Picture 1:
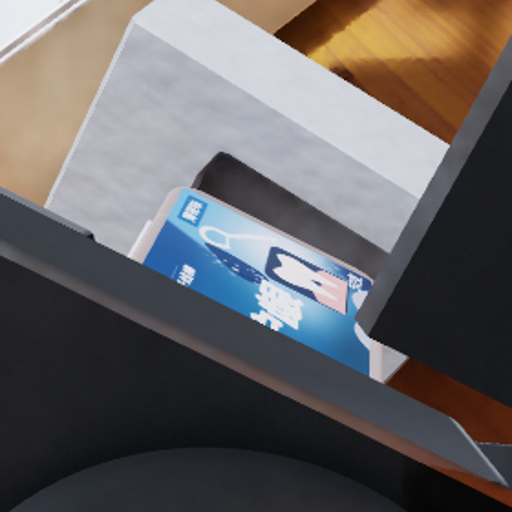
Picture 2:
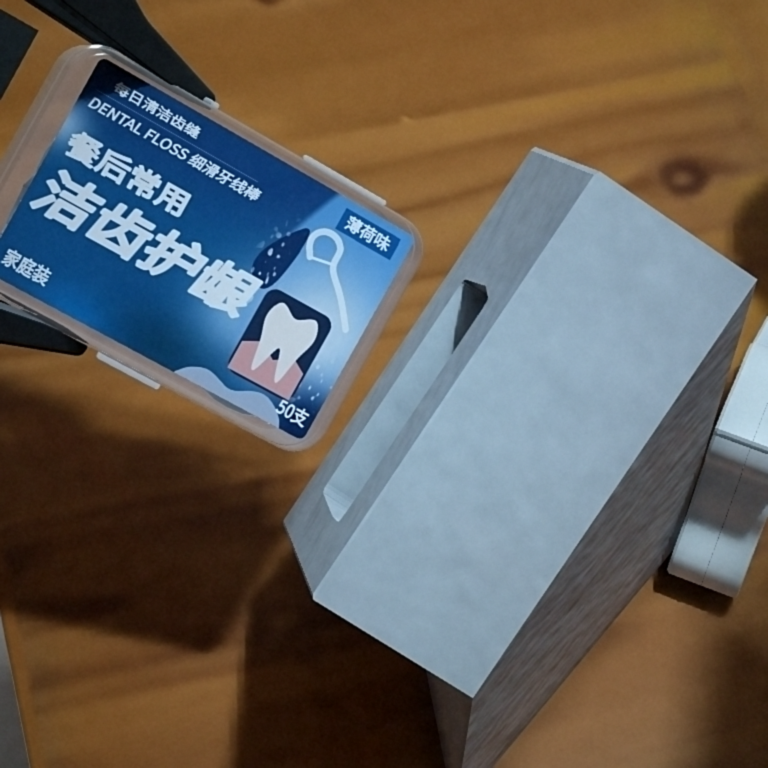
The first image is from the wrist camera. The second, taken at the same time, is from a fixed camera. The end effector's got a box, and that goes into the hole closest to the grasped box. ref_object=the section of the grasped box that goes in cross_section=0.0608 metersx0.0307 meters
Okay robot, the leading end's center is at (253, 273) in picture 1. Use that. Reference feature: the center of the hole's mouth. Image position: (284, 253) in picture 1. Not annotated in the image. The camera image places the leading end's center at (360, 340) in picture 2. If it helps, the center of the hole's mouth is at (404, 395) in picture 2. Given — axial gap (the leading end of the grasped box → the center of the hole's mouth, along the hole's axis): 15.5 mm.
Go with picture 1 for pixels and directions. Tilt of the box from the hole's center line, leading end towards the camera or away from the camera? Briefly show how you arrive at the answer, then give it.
If it were straight, the box would be seen about 32° from end-on
It's seen about 27° from end-on
Its back end leans 32 - 27 = 5° towards the camera, so its leading end points away from the camera
Answer: away
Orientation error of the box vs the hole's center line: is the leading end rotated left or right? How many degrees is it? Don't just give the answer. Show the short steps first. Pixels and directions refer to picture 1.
Leading end at (253, 273)
10 mm back along its center line: (248, 291)
If it were straight, that would be at (244, 292)
The difference has a component of 3.4 px right
At about 3.99 px/mm, that's 3.4 / 3.99 = 0.9 mm
Its back end leans asin(0.9 / 10) = 5° that way, so its leading end points left
Answer: left, 5°
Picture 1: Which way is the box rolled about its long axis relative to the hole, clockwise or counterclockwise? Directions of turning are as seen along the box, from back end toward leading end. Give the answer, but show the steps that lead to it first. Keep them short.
Across its leading end, its midline runs from (165, 230) to (341, 317)
Matched to the hole, that would run from (168, 224) to (337, 322)
So it's rolled about 4° counterclockwise
Answer: counterclockwise
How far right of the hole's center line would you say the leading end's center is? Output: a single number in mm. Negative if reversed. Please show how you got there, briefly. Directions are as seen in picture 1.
Leading end at (253, 273), hole at (284, 253)
Gap along the axis ≈ 15.5 mm
Pushed straight in, it lands at (266, 246)
Its miss has a component of 19.2 px left
Scale that way ≈ 3.66 px/mm
Offset = 19.2 / 3.66 = 5.2 mm
Answer: -5.2
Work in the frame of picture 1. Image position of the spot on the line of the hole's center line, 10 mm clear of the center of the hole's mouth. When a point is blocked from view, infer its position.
(276, 270)
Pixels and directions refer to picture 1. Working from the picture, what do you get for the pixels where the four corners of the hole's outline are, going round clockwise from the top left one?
(215, 145), (419, 271), (348, 353), (161, 236)
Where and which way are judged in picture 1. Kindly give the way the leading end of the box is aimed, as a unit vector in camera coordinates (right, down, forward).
[0.23, -0.48, 0.85]
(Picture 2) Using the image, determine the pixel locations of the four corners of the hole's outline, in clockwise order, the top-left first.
(467, 273), (493, 292), (337, 525), (321, 492)
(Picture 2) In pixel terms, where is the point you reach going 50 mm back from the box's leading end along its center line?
(172, 238)
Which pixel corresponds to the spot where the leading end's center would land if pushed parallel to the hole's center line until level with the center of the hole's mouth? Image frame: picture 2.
(415, 376)
